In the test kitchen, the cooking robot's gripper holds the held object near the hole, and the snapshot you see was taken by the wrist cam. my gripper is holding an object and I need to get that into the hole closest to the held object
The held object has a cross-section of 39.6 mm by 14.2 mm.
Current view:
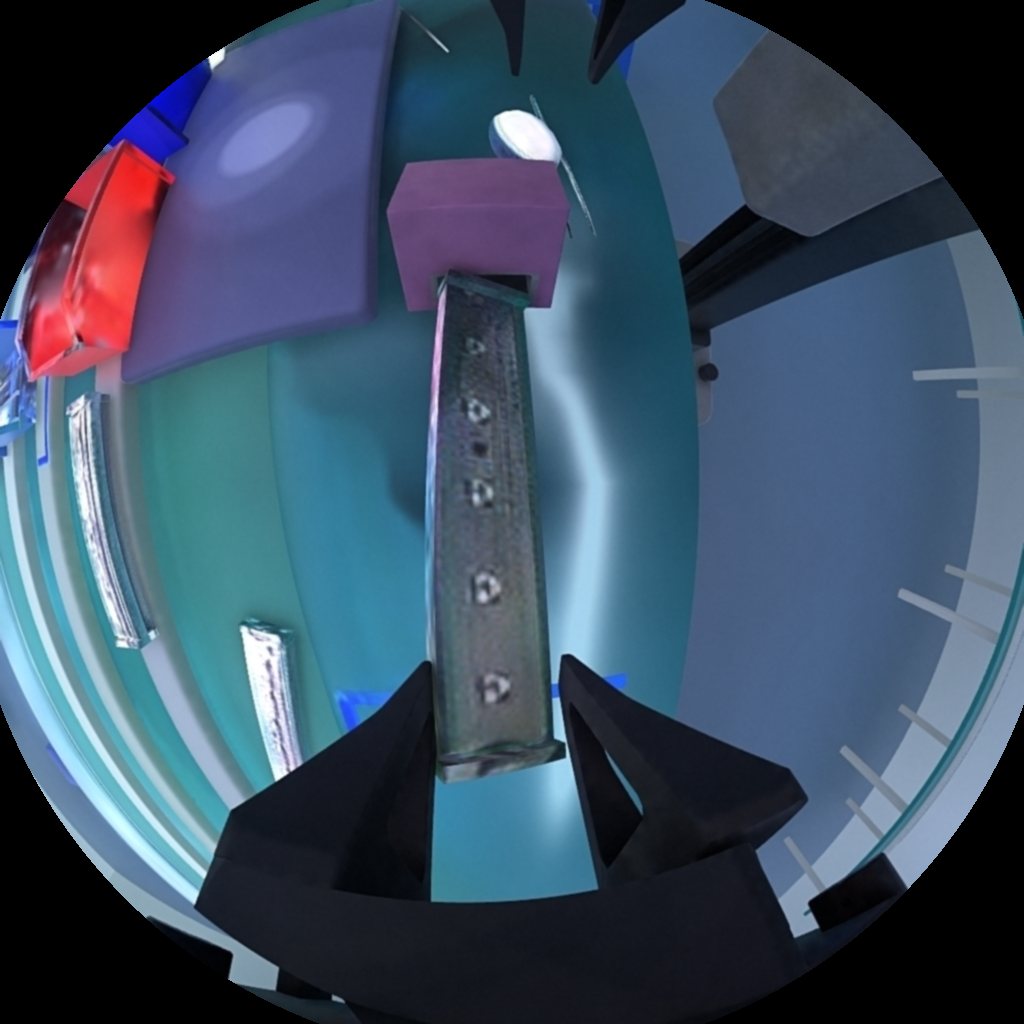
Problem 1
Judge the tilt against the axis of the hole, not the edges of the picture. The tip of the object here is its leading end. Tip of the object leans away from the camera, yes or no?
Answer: Yes
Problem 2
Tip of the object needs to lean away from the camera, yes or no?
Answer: No
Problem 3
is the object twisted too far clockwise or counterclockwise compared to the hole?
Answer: clockwise
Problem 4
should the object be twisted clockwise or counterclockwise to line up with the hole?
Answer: counterclockwise
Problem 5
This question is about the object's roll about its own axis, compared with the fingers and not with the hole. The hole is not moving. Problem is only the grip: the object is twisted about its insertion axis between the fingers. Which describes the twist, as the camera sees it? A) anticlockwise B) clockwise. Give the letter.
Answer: B
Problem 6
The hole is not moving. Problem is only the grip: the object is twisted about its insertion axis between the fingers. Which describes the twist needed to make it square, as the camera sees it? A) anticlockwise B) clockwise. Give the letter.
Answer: A
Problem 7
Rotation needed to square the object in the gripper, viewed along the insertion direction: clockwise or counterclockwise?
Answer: Counterclockwise
